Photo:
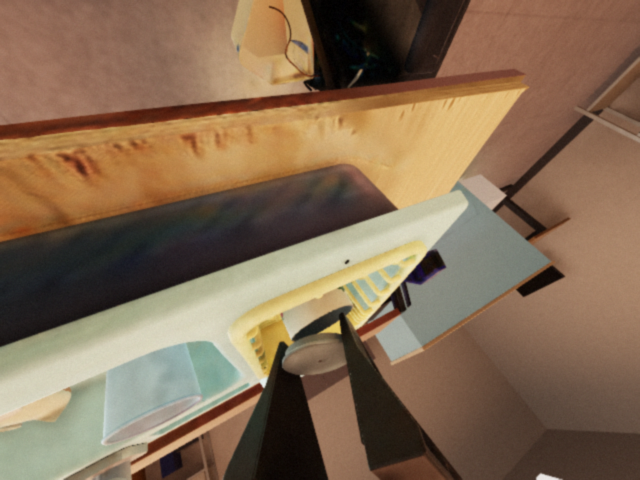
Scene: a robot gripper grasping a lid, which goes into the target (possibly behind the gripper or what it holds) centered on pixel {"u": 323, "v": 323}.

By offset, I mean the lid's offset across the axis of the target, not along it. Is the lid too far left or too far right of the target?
left
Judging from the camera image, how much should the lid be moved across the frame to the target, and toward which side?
10.1 mm toward the right
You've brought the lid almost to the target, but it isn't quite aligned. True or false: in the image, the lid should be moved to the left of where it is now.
False
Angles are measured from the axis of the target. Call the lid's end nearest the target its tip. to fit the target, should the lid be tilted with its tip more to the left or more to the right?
left
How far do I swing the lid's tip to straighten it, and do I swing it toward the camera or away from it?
17.3°, toward the camera
